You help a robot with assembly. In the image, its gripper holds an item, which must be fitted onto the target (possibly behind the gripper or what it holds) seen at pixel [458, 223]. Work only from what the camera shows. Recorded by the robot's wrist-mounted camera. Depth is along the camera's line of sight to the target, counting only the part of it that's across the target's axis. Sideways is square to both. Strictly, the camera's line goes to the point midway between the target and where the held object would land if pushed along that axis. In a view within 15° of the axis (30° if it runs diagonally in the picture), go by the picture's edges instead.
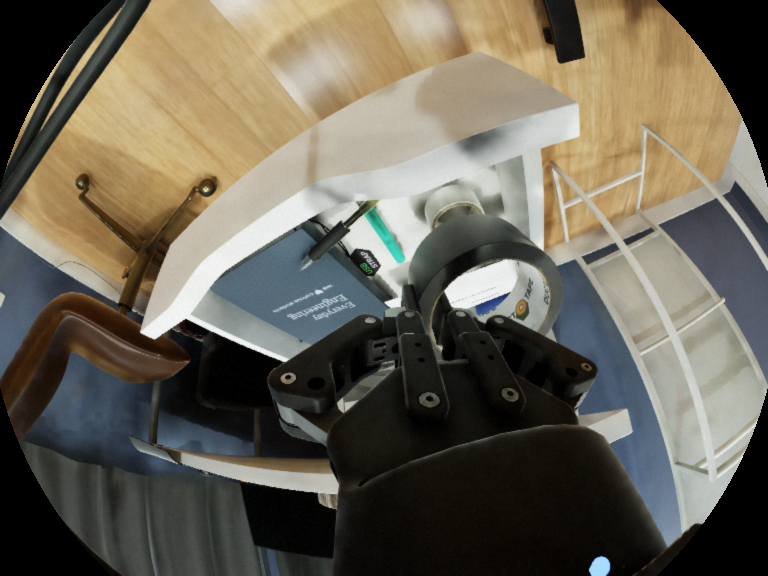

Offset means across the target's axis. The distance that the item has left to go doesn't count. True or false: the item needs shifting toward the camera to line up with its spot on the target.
True

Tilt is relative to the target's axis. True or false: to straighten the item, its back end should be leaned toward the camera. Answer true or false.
false

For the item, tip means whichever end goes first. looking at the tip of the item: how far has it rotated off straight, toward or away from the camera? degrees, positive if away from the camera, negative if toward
+24°

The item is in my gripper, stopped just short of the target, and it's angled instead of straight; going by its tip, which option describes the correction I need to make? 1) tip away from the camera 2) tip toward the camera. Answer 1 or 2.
2

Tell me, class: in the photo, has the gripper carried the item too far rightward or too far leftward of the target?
It has carried it too far leftward.

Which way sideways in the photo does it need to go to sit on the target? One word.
right
